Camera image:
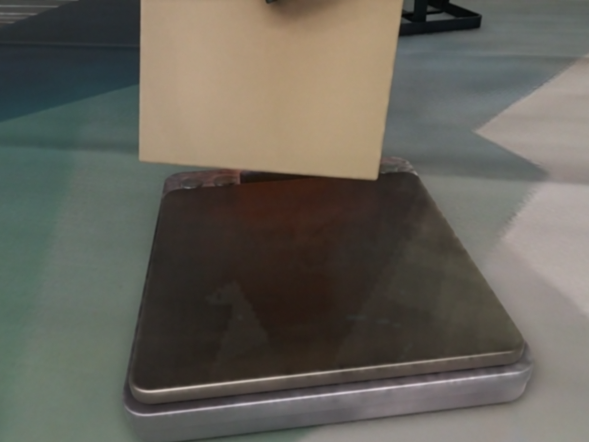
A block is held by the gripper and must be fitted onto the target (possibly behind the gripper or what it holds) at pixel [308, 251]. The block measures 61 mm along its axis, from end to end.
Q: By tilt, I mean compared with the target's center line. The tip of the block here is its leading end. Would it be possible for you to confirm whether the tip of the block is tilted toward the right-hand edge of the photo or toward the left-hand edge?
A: It is tilted toward the left-hand edge.

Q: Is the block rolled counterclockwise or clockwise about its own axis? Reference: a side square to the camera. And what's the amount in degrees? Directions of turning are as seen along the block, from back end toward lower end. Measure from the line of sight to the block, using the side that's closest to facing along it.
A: Counterclockwise, 2°

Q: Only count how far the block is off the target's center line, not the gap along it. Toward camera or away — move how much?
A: 10.5 mm toward the camera.

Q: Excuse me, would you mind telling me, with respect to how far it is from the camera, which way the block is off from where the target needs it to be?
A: Too far from the camera

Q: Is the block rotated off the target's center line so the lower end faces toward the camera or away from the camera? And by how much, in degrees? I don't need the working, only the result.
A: Toward, 16°

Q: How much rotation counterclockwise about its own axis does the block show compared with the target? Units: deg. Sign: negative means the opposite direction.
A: -2
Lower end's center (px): (259, 152)
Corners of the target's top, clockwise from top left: (163, 188), (416, 168), (535, 350), (122, 397)
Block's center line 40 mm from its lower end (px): (270, 10)
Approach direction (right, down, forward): [0.03, 0.83, 0.55]
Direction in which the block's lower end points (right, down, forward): [-0.10, 0.95, 0.30]
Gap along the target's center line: 30.6 mm
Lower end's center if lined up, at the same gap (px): (306, 165)
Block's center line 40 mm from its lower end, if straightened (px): (248, 12)
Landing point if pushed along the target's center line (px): (266, 235)
